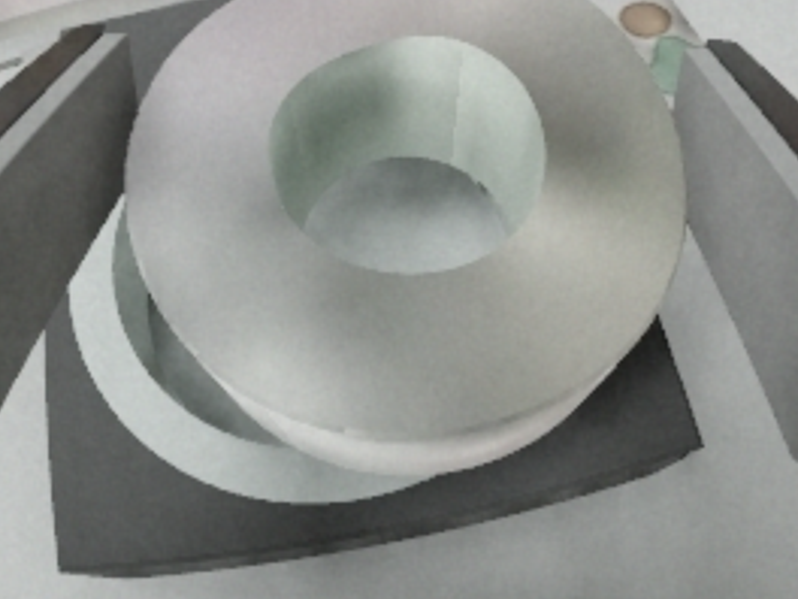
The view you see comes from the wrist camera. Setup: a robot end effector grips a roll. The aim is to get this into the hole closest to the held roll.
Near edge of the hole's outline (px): [350, 447]
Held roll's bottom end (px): [408, 249]
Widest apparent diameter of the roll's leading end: 445 px
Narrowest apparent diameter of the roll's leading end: 405 px
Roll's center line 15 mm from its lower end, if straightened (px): [405, 201]
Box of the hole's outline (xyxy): [112, 68, 526, 449]

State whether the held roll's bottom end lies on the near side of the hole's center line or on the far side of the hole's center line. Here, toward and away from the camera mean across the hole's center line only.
Near side

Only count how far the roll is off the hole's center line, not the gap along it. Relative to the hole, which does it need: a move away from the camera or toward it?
away
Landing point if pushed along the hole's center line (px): [409, 265]
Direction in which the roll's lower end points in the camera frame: [-0.01, 0.55, 0.84]
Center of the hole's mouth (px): [313, 237]
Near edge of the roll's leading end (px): [458, 473]

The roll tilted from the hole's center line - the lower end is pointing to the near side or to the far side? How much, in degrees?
1 degree to the far side
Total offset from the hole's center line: 15.7 mm
